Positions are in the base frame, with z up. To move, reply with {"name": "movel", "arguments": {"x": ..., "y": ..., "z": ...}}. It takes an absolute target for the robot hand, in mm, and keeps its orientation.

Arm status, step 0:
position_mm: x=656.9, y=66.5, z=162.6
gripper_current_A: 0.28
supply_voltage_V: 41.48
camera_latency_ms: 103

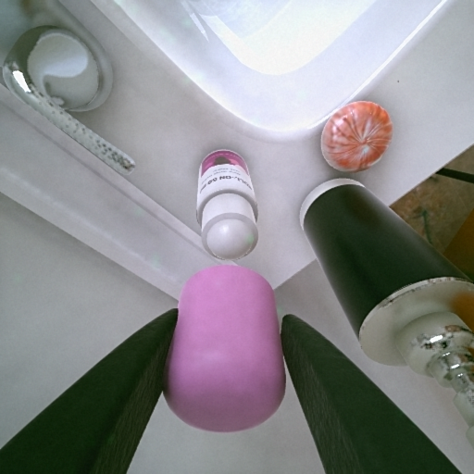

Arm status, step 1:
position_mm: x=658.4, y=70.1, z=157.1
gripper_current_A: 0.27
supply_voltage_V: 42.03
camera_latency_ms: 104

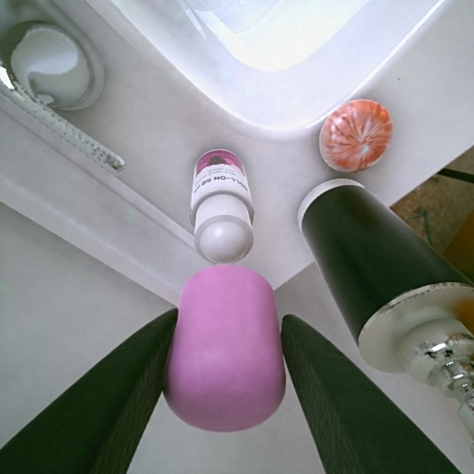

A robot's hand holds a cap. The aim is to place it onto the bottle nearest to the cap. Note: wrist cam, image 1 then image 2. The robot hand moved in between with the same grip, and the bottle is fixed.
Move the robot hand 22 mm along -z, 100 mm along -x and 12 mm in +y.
{"name": "movel", "arguments": {"x": 558.4, "y": 82.1, "z": 135.1}}
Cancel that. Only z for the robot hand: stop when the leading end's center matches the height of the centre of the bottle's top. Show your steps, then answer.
Now at x=658.4, y=70.1, z=157.1
Move by x=0.0, y=0.0, z=-30.9
x: 658.4 + 0.0 = 658.4
y: 70.1 + 0.0 = 70.1
z: 157.1 - 30.9 = 126.2
So: {"name": "movel", "arguments": {"x": 658.4, "y": 70.1, "z": 126.2}}
